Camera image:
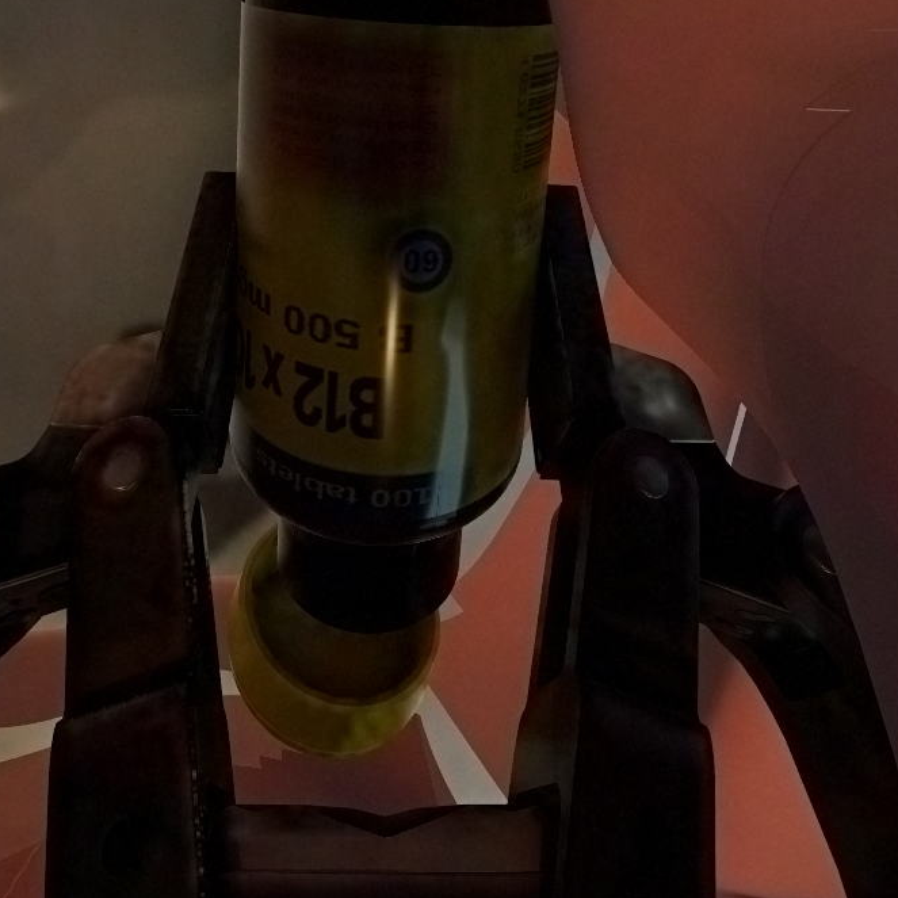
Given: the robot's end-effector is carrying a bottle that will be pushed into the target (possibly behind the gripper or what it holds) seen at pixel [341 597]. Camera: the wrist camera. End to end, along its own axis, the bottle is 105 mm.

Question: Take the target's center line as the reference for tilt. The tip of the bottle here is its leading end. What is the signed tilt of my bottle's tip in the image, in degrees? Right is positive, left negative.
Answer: 13°
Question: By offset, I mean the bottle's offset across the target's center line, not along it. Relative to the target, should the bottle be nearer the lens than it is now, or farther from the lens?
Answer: Farther
